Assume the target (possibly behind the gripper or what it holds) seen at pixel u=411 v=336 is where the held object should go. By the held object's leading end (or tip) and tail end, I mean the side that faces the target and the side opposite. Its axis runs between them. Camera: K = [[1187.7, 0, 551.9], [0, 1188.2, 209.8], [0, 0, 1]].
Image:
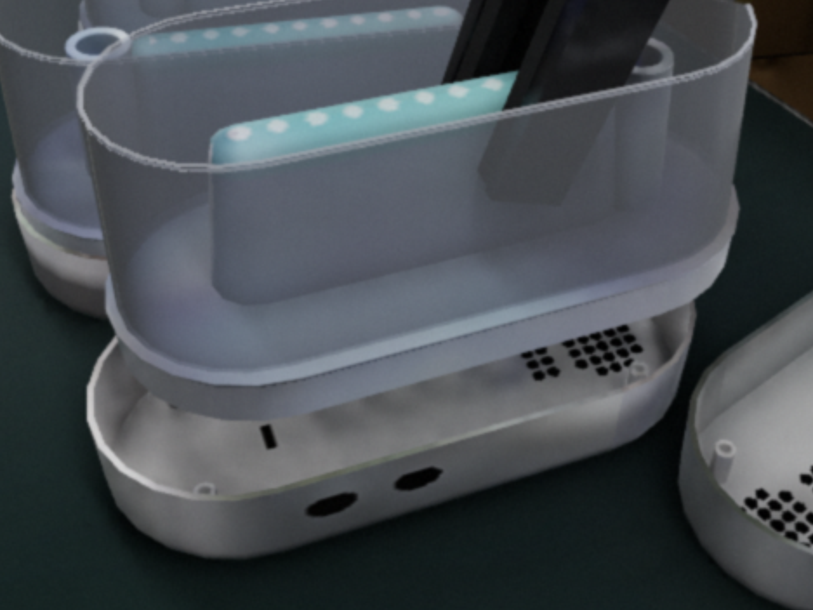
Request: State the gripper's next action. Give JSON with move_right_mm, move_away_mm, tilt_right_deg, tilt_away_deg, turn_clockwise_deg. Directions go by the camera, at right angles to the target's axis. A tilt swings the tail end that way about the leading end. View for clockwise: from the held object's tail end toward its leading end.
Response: {"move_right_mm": -8.6, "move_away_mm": -3.2, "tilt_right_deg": 1, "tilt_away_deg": -1, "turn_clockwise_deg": 0}
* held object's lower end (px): (442, 270)
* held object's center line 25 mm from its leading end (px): (442, 201)
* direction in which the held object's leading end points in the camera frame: [-0.06, 0.78, 0.63]
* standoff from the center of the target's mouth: 23.6 mm
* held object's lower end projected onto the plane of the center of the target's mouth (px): (440, 328)
